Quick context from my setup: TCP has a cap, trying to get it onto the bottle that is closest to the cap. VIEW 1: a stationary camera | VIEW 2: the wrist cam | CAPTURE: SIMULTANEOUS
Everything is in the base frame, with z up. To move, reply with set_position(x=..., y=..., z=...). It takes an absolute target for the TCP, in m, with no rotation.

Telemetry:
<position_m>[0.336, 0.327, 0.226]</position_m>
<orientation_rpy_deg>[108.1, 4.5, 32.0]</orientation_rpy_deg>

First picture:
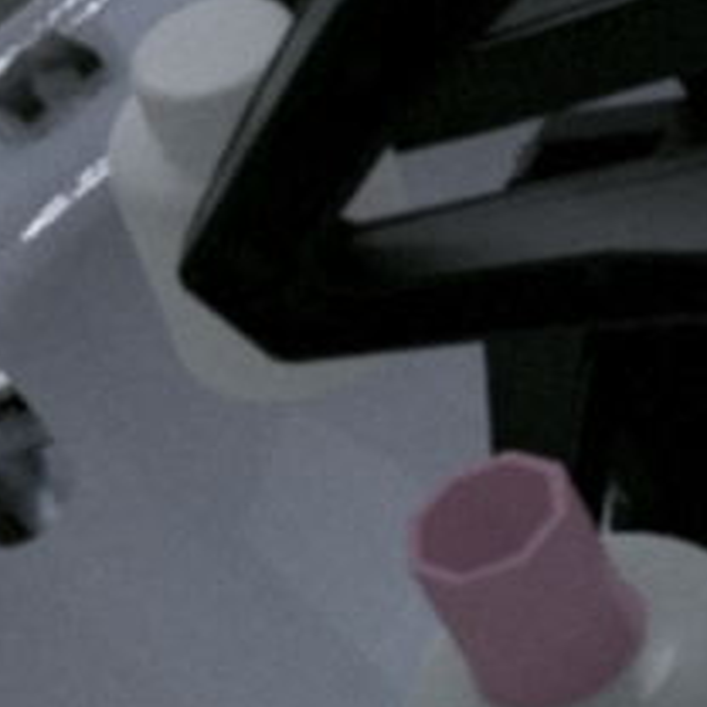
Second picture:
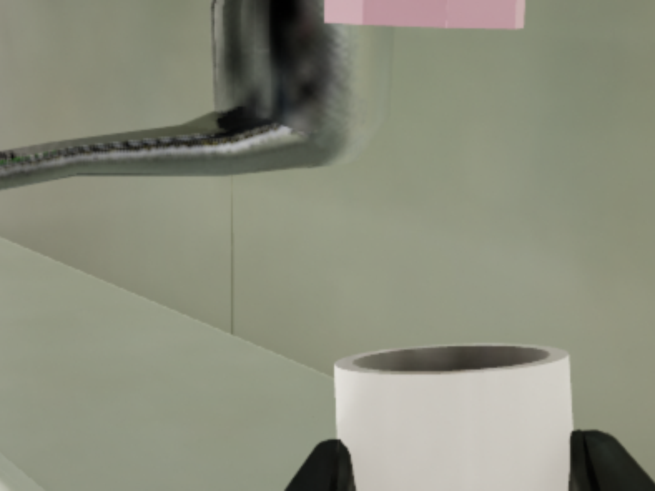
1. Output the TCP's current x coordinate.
0.336
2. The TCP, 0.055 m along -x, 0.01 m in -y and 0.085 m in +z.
set_position(x=0.281, y=0.317, z=0.311)
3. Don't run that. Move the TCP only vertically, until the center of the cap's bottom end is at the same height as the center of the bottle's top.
set_position(x=0.336, y=0.327, z=0.193)
